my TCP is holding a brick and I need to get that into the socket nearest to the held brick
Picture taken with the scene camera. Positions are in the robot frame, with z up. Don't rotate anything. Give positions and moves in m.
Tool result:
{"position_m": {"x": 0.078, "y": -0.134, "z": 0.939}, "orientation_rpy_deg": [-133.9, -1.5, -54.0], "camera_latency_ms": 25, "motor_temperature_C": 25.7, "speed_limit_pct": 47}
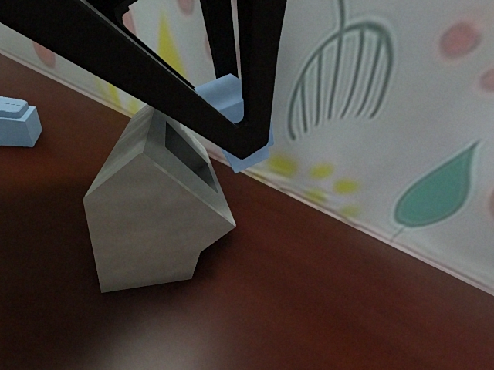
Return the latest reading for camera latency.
25 ms
